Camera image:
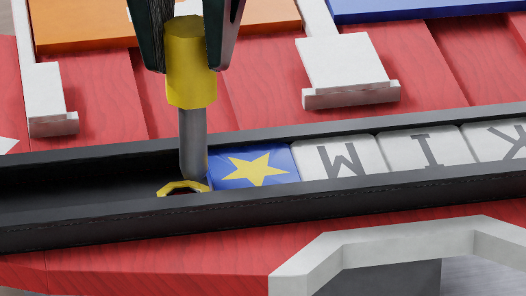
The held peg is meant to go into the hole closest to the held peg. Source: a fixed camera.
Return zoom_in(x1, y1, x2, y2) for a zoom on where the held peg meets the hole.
zoom_in(140, 70, 300, 230)
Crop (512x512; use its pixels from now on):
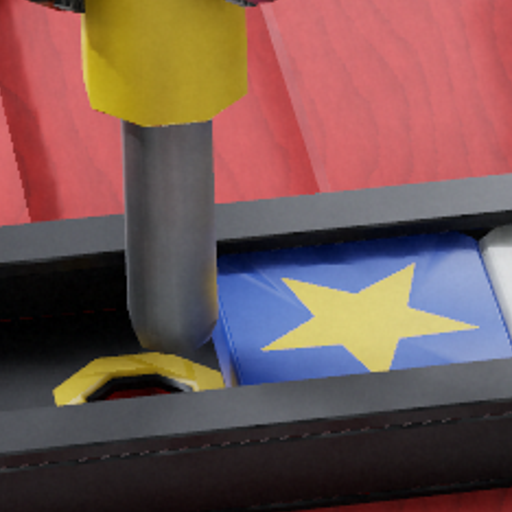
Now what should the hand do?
Shift the held peg 4 mm left and 3 mm away from the camera. Then push it straight in.
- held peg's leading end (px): (173, 337)
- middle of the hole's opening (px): (141, 400)
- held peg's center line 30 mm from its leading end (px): (165, 87)
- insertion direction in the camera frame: [0.01, 0.85, 0.53]
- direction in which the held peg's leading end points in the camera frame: [0.01, 0.86, 0.51]
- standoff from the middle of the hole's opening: 10 mm
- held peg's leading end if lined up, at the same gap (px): (138, 323)
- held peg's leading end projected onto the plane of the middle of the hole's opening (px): (176, 414)
